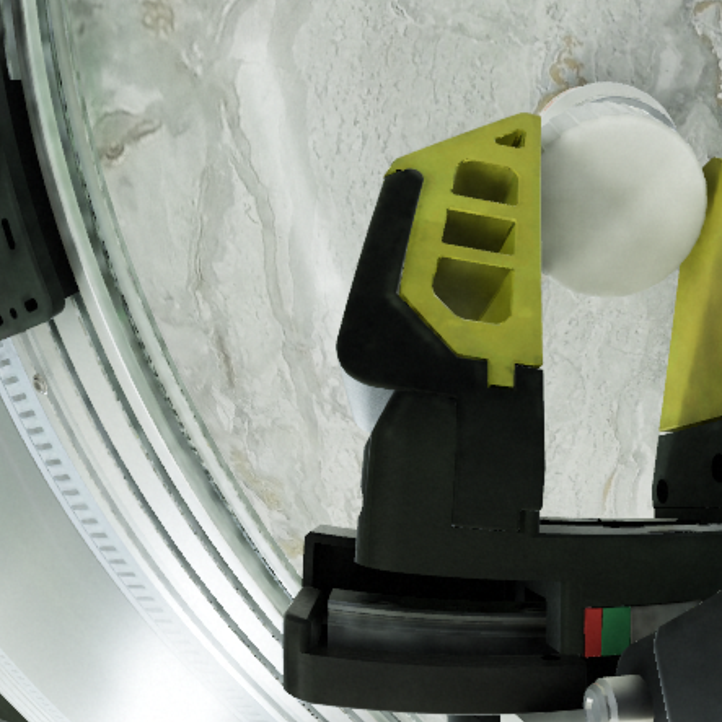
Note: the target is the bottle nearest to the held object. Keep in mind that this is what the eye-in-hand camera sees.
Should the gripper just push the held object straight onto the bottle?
No. Tilt the held object's tail end 7° left and 7° up in the image, pivoting on its leading end. Move the held object 5.5 mm right and 3.9 mm up in the image. Then guide it straight on.
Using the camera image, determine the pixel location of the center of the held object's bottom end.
(600, 190)
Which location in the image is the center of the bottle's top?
(617, 167)
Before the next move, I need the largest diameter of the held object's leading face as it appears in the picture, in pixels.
178
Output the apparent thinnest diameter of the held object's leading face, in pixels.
165
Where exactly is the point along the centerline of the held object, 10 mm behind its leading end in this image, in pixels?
(611, 203)
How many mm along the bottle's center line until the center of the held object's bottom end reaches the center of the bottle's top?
Unclear from nearly end-on: probably 7 to 22 mm. A look from the side would settle it.
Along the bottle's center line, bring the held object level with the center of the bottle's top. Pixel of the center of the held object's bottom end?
(595, 183)
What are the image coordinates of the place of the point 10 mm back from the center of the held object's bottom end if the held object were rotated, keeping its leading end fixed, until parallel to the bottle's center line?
(605, 198)
